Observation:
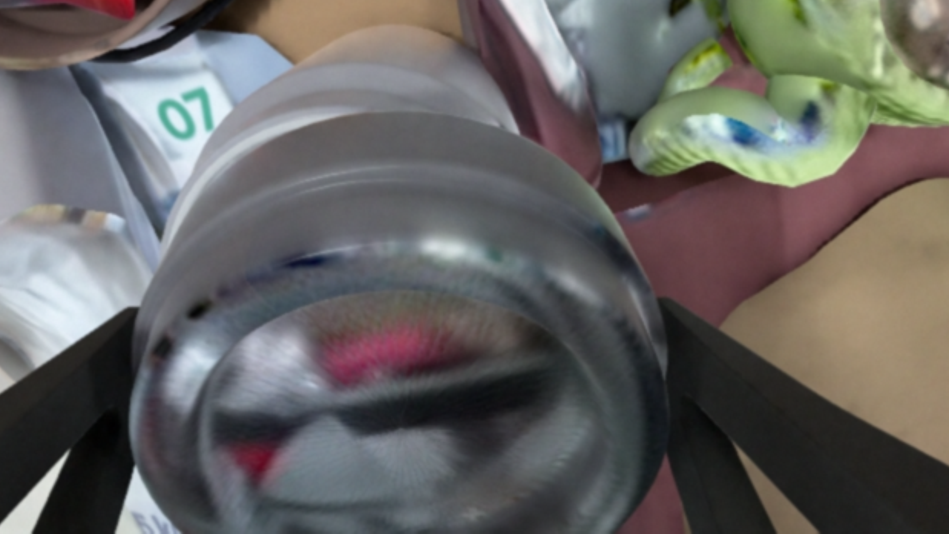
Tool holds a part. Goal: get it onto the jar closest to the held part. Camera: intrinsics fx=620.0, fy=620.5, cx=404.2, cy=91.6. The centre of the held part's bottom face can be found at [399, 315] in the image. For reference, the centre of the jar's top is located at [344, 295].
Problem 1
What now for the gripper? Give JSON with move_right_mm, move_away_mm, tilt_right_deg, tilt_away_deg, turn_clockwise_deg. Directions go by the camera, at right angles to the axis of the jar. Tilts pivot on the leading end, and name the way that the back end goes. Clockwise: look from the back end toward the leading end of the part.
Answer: {"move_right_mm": -11.4, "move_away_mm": 7.2, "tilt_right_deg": -8, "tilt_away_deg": -11, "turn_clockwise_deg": 0}
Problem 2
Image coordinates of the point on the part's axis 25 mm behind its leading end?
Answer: [400, 440]
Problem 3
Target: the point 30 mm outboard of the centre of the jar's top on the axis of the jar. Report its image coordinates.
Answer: [311, 393]
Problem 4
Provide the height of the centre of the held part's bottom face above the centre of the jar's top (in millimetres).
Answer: 13.4 mm
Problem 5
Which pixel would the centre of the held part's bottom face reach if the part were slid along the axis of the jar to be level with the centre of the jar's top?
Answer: [405, 278]
